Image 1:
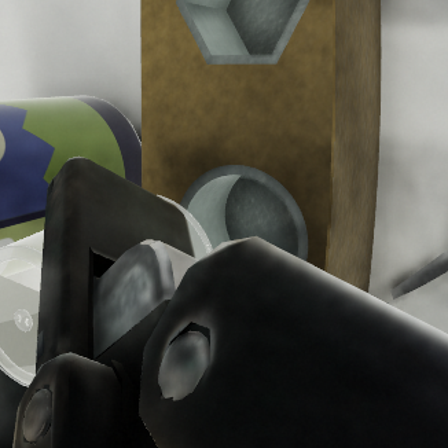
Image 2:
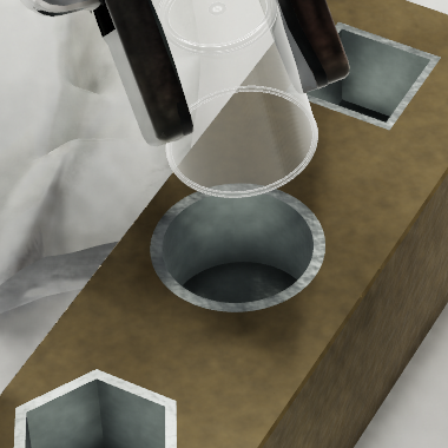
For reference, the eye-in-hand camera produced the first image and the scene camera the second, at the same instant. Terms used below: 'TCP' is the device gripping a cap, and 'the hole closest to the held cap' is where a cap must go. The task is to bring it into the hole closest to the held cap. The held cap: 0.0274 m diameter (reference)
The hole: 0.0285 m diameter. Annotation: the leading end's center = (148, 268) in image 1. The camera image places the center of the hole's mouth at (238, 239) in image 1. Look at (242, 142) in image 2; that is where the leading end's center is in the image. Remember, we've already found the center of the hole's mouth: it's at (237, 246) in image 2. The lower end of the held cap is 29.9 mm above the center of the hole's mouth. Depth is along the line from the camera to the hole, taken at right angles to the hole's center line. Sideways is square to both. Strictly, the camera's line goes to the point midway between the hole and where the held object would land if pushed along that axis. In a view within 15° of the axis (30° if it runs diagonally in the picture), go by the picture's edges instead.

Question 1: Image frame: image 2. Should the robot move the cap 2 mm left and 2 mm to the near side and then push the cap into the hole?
Not yet. That move goes the wrong way. Swing the cap's rear end 6 degrees right, pivoting on its leading end. Move the cap 2 mm left and 2 mm to the far side. Then slide it straight in.
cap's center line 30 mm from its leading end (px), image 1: (36, 314)
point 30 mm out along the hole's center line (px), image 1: (160, 277)
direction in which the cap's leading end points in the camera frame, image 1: [0.53, -0.07, 0.85]
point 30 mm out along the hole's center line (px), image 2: (232, 133)
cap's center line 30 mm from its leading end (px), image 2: (219, 20)
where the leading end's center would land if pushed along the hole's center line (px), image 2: (247, 255)
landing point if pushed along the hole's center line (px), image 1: (227, 232)
